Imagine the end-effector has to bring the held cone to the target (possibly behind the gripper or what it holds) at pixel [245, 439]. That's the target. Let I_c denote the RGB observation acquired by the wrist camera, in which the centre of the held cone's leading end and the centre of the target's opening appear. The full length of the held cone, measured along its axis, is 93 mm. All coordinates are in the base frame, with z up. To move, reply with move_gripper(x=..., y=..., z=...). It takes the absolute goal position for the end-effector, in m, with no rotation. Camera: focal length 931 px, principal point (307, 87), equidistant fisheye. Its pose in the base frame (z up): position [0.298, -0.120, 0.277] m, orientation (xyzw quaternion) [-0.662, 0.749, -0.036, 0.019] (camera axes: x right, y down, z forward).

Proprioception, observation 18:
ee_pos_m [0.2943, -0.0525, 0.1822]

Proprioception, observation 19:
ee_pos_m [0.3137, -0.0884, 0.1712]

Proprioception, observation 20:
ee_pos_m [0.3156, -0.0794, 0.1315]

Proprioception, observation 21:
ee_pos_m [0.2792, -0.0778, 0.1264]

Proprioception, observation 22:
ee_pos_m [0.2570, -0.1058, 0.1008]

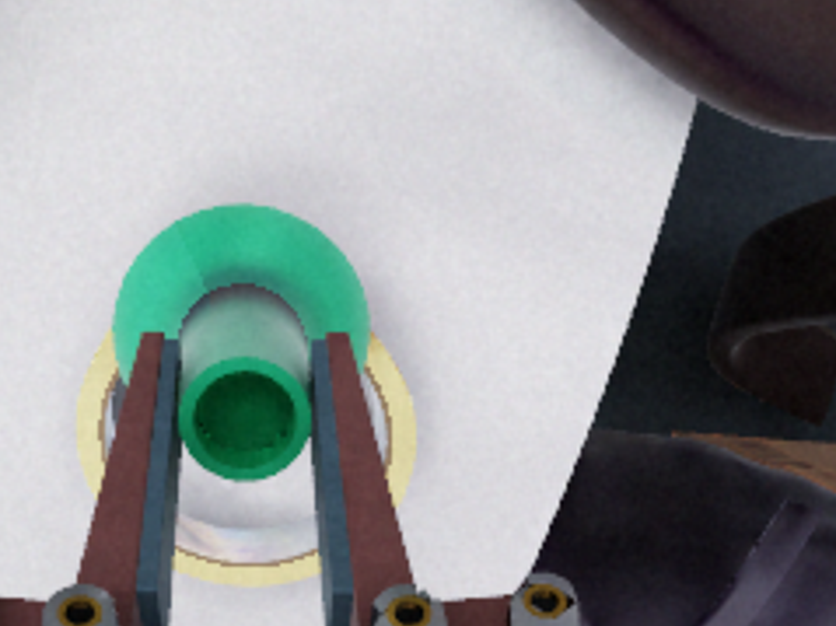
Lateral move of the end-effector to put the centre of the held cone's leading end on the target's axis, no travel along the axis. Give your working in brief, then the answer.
Now at [0.2570, -0.1058, 0.1008]
Move by [-0.0320, 0.0035, 0.0000]
x: 0.2570 - 0.0320 = 0.2250
y: -0.1058 + 0.0035 = -0.1023
z: 0.1008 + 0.0000 = 0.1008
So: move_gripper(x=0.2250, y=-0.1023, z=0.1008)
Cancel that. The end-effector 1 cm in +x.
move_gripper(x=0.2670, y=-0.1058, z=0.1008)
